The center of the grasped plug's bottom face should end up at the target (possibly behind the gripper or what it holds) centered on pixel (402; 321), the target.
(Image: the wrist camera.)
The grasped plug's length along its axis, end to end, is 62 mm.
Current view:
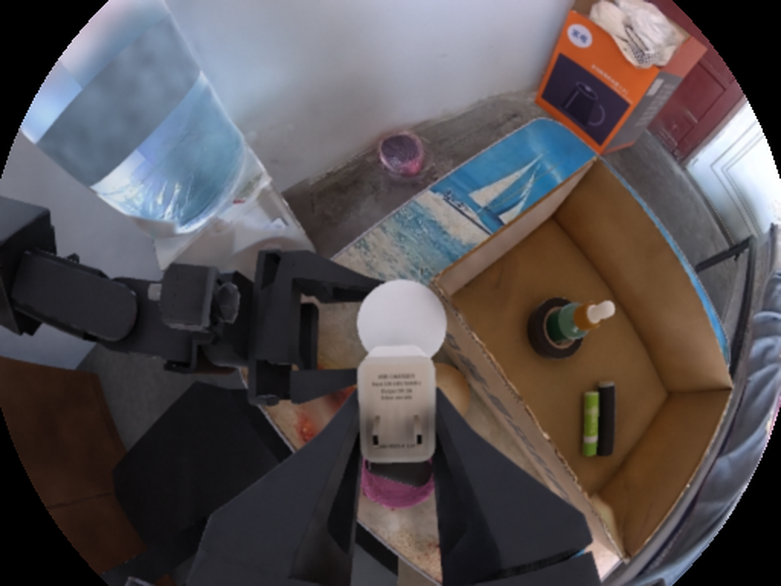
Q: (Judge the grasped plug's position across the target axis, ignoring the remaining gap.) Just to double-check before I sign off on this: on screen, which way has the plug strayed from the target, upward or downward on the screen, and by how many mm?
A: Downward, 34.0 mm
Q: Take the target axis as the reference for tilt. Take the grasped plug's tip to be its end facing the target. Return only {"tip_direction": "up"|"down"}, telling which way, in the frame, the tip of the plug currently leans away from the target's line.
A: {"tip_direction": "up"}
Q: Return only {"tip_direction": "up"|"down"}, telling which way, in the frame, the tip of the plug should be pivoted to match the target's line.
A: {"tip_direction": "down"}
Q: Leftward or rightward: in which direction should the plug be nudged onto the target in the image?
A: Rightward
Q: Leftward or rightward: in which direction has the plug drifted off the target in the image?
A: Leftward
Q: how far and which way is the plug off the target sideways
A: 2.9 mm left
